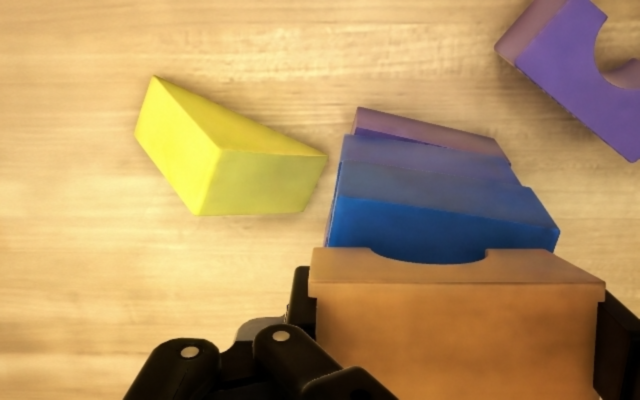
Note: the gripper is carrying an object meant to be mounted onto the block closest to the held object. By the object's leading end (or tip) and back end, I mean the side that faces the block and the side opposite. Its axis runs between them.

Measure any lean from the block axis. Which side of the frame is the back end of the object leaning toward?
Right
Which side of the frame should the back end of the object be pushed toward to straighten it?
Left
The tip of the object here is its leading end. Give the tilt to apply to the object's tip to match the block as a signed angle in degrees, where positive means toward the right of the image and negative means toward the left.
+7°
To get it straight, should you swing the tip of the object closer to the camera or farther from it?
closer
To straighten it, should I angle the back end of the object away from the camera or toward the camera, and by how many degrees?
Away from the camera, 15 degrees
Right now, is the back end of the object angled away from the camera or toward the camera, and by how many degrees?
Toward the camera, 15 degrees
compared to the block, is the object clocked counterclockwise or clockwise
counterclockwise
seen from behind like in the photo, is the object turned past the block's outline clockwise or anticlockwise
anticlockwise
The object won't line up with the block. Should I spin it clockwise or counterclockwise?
Spin it 8° clockwise.
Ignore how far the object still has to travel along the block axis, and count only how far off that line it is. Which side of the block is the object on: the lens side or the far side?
the lens side
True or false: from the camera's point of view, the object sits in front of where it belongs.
True
